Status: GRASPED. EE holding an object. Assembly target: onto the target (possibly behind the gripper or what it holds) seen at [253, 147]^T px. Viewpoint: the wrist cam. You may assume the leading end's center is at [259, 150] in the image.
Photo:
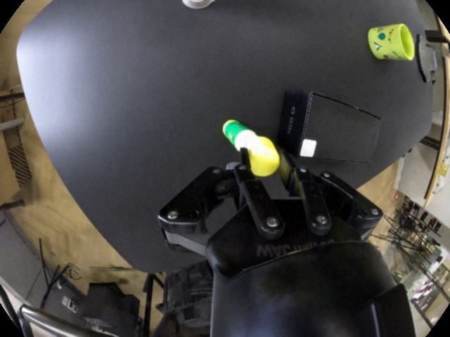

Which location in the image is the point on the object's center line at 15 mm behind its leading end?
[261, 156]

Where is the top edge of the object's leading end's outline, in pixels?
[260, 136]

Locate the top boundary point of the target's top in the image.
[253, 136]

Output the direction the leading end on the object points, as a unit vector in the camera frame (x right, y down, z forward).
[0.03, -0.49, 0.87]

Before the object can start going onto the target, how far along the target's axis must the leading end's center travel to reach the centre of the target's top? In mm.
Hard to tell at this size: about 4 to 25 mm. A closer look would settle it.

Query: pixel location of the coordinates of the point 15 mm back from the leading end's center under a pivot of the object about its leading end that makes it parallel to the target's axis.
[265, 154]

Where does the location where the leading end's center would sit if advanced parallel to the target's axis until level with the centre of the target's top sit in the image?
[257, 148]

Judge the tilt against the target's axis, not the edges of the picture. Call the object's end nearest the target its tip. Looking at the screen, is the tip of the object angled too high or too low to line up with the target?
Too high

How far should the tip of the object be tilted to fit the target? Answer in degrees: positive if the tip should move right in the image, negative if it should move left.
-12°
